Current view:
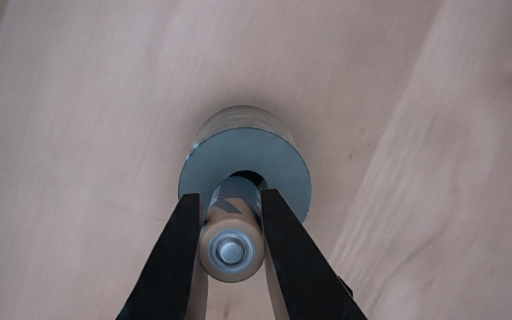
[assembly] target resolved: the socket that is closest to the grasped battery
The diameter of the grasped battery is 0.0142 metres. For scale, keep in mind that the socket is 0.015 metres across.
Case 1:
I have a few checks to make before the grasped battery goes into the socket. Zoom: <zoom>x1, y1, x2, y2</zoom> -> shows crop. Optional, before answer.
<zoom>130, 140, 310, 320</zoom>
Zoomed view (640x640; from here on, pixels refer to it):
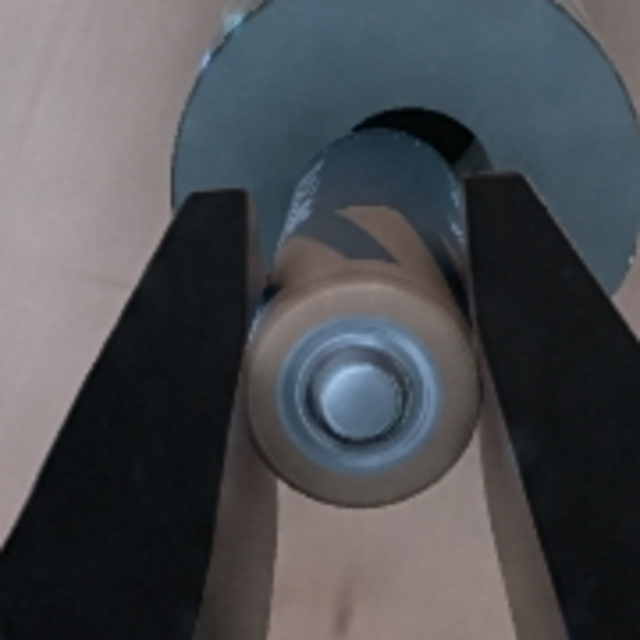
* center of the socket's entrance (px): [409, 191]
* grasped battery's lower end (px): [378, 211]
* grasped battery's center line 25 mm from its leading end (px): [370, 288]
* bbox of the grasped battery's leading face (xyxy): [293, 127, 463, 294]
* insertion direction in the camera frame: [-0.03, -0.23, 0.97]
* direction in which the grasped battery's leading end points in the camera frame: [-0.01, -0.14, 0.99]
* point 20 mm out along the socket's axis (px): [413, 267]
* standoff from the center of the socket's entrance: 6 mm
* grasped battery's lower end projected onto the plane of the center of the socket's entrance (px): [378, 190]
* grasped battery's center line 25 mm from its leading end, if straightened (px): [377, 318]
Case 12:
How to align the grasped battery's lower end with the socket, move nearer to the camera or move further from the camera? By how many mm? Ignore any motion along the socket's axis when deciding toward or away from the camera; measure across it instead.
0 mm
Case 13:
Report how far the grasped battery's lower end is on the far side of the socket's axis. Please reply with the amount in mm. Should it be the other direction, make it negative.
0
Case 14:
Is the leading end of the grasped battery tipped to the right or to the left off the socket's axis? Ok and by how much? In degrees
right, 1.0°
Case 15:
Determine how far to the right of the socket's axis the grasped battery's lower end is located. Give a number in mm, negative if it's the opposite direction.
-3
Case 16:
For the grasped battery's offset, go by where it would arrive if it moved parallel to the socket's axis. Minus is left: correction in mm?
3 mm
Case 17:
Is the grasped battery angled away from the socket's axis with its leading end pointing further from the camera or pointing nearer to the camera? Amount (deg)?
further, 5.1°
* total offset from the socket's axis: 3 mm
